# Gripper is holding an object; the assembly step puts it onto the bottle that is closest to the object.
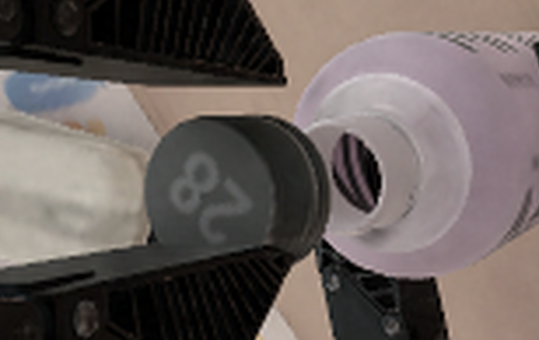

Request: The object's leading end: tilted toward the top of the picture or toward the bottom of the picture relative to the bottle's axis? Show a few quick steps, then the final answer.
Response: Leading end at (265, 193)
10 mm back along its center line: (232, 195)
If it were straight, that would be at (237, 201)
The difference has a component of 6.6 px toward the top of the picture
At about 5.42 px/mm, that's 6.6 / 5.42 = 1.2 mm
Its tail end leans asin(1.2 / 10) = 7° that way, so its leading end points toward the bottom of the picture
=> down

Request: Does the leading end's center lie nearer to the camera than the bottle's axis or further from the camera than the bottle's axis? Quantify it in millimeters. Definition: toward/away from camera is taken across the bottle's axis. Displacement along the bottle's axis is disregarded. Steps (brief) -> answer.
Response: Leading end at (265, 193), bottle at (335, 179)
Gap along the axis ≈ 20.5 mm
Pushed straight on, it lands at (316, 179)
Its miss has a component of 18.2 px further from the camera
Scale that way ≈ 4.18 px/mm
Offset = 18.2 / 4.18 = 4.4 mm
=> further, 4.4 mm

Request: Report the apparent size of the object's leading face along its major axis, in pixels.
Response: 157 px

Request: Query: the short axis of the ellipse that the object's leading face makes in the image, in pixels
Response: 131 px

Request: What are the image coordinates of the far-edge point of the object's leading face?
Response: (203, 211)
